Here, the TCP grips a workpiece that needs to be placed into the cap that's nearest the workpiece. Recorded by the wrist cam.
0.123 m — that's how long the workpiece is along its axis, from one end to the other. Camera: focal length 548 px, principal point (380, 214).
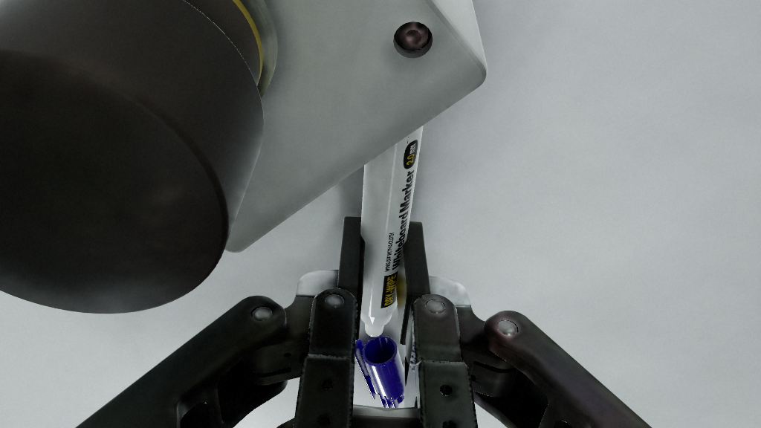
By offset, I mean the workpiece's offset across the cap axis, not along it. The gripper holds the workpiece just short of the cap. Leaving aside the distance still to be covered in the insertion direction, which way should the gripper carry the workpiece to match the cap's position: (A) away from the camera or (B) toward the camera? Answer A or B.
A
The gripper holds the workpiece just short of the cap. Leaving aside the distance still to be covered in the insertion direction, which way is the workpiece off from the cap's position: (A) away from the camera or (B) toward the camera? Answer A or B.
B
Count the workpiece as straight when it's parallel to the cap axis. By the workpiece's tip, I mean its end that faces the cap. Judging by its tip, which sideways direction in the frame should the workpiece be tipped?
Right
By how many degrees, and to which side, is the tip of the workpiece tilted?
12° to the left
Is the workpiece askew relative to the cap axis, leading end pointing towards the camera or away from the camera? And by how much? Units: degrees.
Away, 11°
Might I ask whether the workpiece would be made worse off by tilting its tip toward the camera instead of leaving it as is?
No
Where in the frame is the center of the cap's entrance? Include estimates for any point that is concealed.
(379, 350)
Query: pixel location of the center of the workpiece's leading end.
(373, 338)
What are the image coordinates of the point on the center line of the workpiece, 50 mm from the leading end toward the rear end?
(380, 265)
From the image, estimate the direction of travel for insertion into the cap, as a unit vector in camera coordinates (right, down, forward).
[0.19, 0.74, 0.64]
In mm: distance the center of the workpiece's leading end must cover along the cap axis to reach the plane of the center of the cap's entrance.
12.9 mm
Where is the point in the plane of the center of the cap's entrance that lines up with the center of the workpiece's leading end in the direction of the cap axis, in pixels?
(379, 356)
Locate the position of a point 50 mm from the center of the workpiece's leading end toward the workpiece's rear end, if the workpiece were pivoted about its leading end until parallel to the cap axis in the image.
(344, 254)
